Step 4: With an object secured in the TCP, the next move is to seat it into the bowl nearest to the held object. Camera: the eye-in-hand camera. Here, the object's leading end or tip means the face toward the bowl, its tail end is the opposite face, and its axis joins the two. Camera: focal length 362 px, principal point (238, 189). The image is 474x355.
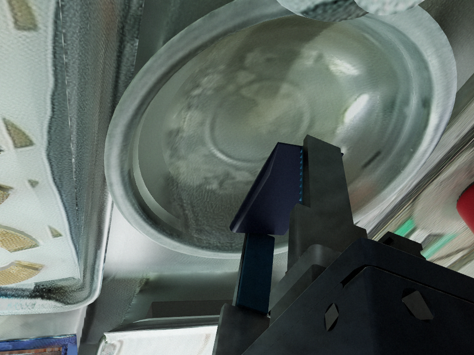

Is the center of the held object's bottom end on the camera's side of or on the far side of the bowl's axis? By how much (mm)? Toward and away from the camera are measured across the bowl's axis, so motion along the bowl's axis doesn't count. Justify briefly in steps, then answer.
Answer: Leading end at (278, 193), bowl at (286, 166)
Gap along the axis ≈ 29.1 mm
Pushed straight in, it lands at (264, 156)
Its miss has a component of 18.1 px towards the camera
Scale that way ≈ 1.13 px/mm
Offset = 18.1 / 1.13 = 16.0 mm
So: camera's side, 16.0 mm
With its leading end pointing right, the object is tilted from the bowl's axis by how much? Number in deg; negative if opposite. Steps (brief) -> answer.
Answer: Leading end at (278, 193)
10 mm back along its center line: (283, 208)
If it were straight, that would be at (283, 207)
The difference has a component of 0.5 px left
At about 1.96 px/mm, that's 0.5 / 1.96 = 0.3 mm
Its tail end leans asin(0.3 / 10) = 2° that way, so its leading end points right
So: 2
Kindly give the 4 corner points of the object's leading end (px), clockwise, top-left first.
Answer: (270, 148), (333, 158), (283, 227), (229, 223)
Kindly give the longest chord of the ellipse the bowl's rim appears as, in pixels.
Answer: 320 px
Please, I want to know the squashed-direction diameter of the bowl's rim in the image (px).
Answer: 216 px
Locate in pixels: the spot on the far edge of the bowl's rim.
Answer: (312, 236)
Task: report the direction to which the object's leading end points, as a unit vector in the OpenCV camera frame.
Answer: [-0.19, -0.75, 0.64]
